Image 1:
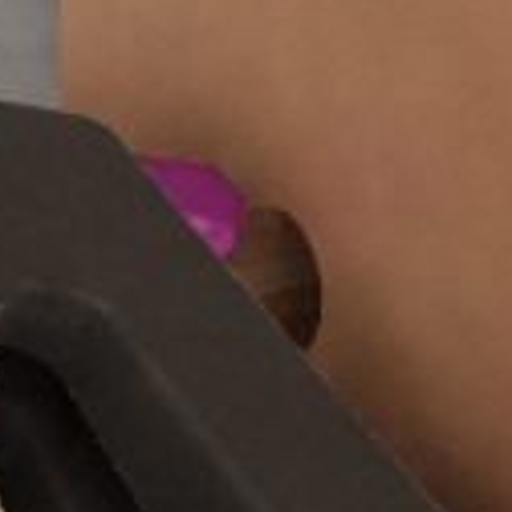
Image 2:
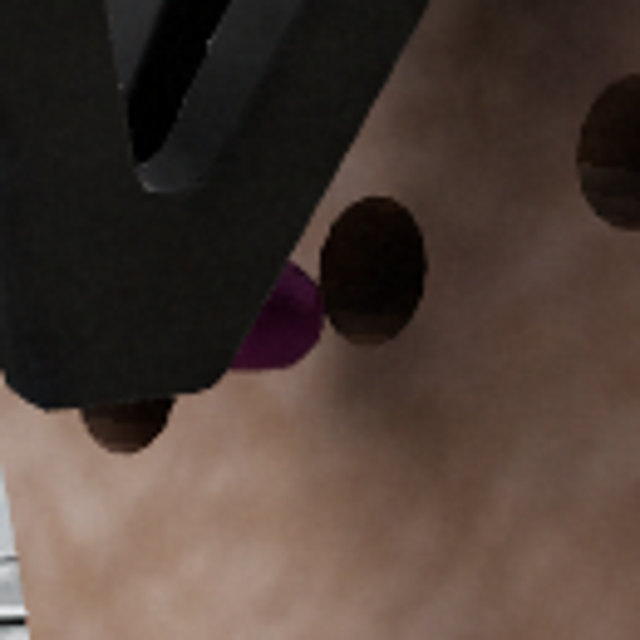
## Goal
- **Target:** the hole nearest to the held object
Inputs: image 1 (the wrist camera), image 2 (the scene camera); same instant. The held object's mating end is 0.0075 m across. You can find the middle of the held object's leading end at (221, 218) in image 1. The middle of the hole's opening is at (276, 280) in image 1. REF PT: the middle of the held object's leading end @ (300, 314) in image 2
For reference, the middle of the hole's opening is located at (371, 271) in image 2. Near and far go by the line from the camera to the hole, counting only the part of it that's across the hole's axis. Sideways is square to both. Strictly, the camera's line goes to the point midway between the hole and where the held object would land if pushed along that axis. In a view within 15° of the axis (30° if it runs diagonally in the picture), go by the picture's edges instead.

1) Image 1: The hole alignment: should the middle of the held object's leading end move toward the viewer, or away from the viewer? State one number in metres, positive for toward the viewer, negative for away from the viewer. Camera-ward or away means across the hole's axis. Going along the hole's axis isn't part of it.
0.0001

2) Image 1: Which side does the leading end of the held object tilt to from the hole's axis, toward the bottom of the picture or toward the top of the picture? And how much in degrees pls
9° down

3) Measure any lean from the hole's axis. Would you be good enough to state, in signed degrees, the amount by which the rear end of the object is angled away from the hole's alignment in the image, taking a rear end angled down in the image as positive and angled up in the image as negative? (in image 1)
-9°
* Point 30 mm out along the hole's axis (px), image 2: (31, 230)
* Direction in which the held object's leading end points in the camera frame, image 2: [0.82, 0.02, 0.57]
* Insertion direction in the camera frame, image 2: [0.72, 0.08, 0.69]
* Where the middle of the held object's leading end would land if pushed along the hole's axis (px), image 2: (332, 318)
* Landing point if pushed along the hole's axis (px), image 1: (261, 211)

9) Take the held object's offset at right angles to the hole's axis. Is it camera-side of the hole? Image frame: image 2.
No.
